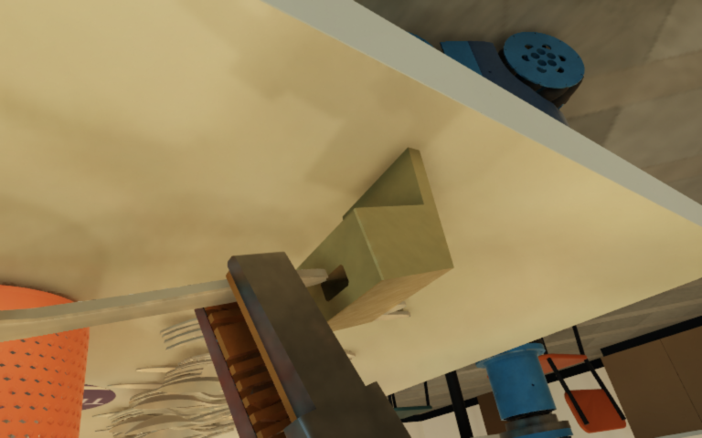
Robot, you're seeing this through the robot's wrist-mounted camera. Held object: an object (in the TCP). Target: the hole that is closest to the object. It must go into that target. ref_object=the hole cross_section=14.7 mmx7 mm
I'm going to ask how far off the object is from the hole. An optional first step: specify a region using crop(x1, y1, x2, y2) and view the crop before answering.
crop(280, 220, 390, 330)
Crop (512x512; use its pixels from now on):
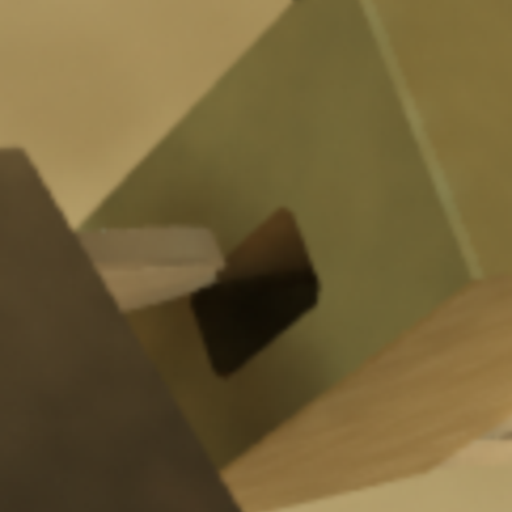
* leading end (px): [213, 258]
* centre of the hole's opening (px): [252, 295]
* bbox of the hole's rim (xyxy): [186, 199, 324, 385]
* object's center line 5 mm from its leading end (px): [158, 267]
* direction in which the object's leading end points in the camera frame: [0.66, -0.02, 0.75]
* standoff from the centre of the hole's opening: 2 mm
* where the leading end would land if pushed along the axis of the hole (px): [240, 254]
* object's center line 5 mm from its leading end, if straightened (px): [149, 268]
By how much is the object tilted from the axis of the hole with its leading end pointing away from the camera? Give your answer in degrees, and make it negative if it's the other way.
11.7
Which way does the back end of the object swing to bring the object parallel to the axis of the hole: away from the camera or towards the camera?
away
